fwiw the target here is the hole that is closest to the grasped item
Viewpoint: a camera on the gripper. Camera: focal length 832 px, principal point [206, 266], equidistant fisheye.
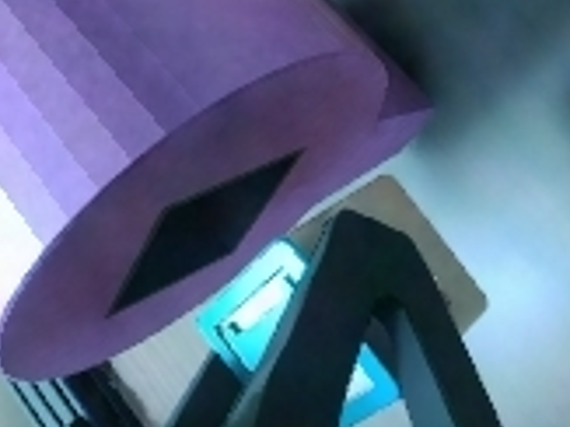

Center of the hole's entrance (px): [203, 234]
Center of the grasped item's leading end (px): [289, 243]
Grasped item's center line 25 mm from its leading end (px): [379, 361]
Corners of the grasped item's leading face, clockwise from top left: [191, 319], [281, 233], [387, 167], [295, 250]
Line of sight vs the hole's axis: 73 degrees
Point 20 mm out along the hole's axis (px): [273, 320]
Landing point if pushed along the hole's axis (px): [244, 189]
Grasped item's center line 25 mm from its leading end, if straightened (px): [384, 358]

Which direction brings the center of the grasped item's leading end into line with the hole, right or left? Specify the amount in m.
Left, 0.010 m

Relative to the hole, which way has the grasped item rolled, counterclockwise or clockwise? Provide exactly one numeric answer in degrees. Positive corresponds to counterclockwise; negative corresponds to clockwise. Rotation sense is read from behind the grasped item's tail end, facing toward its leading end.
-2

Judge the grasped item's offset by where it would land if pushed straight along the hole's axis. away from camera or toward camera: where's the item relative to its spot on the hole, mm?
toward camera, 5 mm

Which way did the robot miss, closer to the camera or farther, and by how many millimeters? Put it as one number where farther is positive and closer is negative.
-5 mm

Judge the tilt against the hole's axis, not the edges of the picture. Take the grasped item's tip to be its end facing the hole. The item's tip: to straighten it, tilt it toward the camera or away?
Away, by 8°.

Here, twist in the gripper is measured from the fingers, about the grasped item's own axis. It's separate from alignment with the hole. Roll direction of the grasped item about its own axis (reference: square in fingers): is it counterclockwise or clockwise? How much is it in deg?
Clockwise, 1 degree
